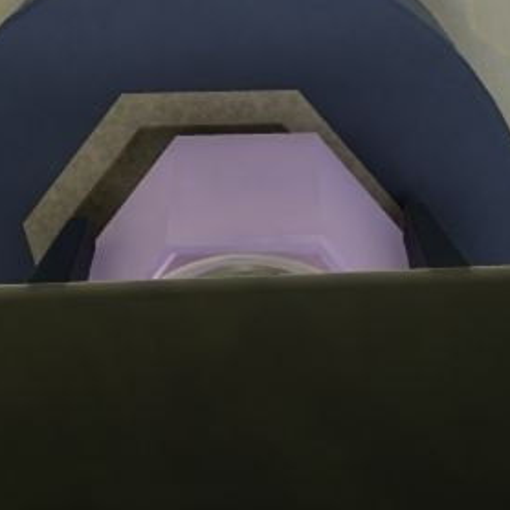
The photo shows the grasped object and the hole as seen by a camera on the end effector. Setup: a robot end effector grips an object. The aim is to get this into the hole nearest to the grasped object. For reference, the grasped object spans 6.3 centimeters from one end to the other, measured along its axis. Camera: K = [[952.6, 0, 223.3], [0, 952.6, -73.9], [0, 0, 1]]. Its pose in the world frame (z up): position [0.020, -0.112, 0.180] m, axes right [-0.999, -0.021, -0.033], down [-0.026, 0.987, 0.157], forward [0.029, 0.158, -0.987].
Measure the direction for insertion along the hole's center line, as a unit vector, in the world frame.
[0.00, 0.00, -1.00]

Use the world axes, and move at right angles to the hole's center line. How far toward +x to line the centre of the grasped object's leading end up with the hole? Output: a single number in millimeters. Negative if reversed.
6

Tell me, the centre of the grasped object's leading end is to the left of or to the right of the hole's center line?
right

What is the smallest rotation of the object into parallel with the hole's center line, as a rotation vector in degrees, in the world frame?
[-1, 1, 0]

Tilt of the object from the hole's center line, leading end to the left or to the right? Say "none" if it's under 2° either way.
none

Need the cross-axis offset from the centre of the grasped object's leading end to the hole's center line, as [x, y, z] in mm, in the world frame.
[5.6, -0.2, 0.0]

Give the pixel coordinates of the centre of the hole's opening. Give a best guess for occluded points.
[215, 262]

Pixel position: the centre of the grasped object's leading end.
[250, 267]

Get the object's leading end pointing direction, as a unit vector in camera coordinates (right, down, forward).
[0.02, -0.14, 0.99]

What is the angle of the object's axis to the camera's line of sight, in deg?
27.6°

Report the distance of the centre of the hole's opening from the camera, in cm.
16.6 cm

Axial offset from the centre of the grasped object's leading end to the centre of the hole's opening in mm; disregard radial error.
1 mm

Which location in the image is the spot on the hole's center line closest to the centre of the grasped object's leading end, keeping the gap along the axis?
[215, 265]

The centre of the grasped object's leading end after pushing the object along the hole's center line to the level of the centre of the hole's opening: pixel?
[250, 264]
